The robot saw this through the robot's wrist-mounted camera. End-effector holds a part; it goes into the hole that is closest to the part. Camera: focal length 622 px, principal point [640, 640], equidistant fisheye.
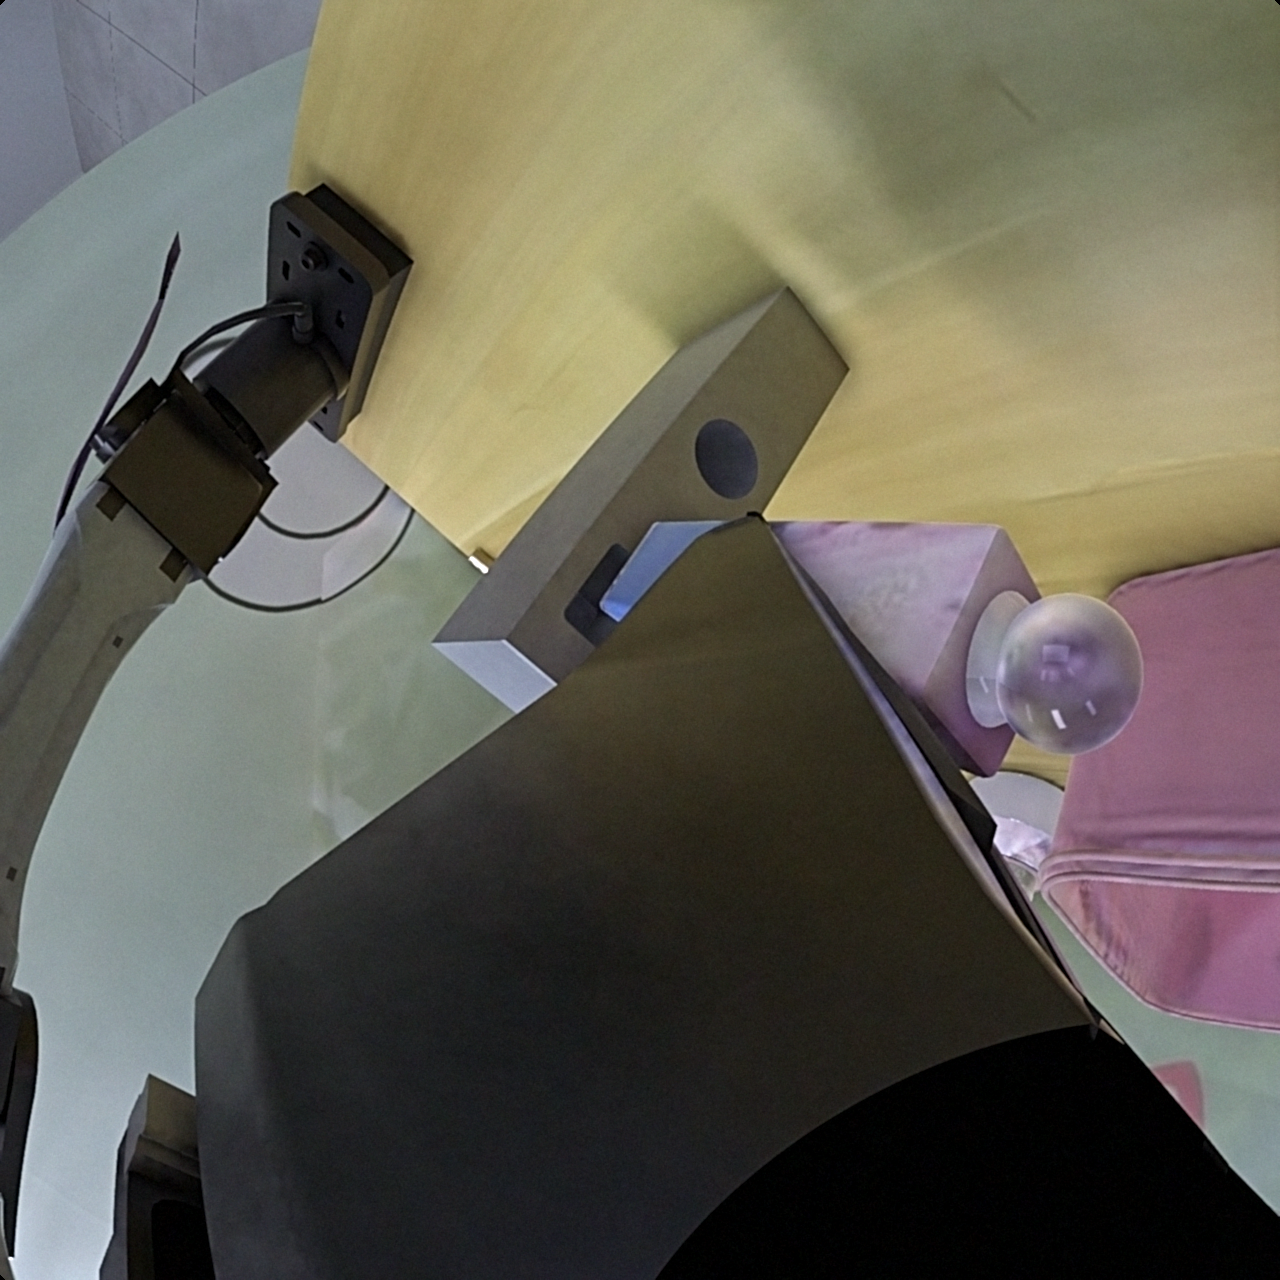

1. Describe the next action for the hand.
Swing the part's rear end 9 deg up in the image and 8 deg away from the camera, pivoting on its leading end. Twist it 6 deg clockwise, as seen from its rear end. Shift the part 2.3 mm down in the image and 1.3 mm towards the camera. Then guide it straight in.

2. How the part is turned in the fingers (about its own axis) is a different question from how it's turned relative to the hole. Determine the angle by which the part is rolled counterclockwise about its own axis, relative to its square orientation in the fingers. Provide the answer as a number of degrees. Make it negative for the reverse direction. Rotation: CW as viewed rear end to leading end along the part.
+6

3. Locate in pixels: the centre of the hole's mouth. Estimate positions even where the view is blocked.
[622, 609]

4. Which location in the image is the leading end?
[663, 592]

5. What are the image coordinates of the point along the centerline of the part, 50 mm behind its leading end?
[867, 631]

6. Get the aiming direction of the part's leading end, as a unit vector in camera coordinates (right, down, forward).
[-0.43, -0.15, 0.89]

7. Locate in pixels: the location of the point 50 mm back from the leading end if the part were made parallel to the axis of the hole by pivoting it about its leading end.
[902, 562]

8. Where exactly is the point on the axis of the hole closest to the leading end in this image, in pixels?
[659, 605]

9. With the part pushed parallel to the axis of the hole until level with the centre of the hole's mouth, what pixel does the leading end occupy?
[627, 596]
